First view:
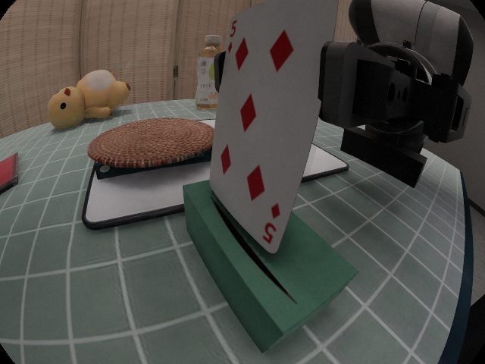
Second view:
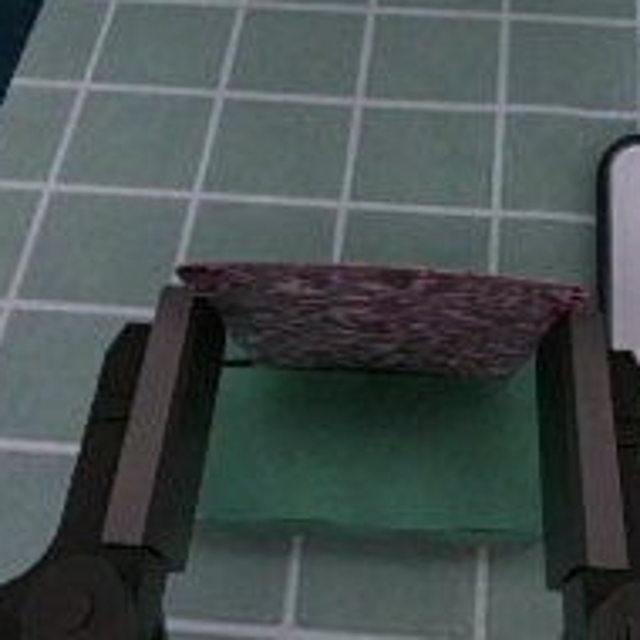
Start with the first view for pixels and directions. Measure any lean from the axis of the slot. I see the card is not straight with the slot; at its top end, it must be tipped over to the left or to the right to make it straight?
It must be tipped to the left.

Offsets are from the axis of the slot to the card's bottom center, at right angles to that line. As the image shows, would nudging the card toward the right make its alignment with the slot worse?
No

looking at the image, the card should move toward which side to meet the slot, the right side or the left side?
the right side

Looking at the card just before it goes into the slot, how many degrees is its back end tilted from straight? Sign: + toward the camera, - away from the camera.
-6°

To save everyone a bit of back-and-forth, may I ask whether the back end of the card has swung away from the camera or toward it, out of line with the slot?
Away

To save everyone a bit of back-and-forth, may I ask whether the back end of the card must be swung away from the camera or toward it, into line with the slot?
Toward

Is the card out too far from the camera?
Yes

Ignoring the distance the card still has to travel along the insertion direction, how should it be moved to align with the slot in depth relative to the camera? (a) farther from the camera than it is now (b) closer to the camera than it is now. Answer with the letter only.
b

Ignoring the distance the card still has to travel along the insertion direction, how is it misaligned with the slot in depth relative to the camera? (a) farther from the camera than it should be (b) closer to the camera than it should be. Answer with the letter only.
a
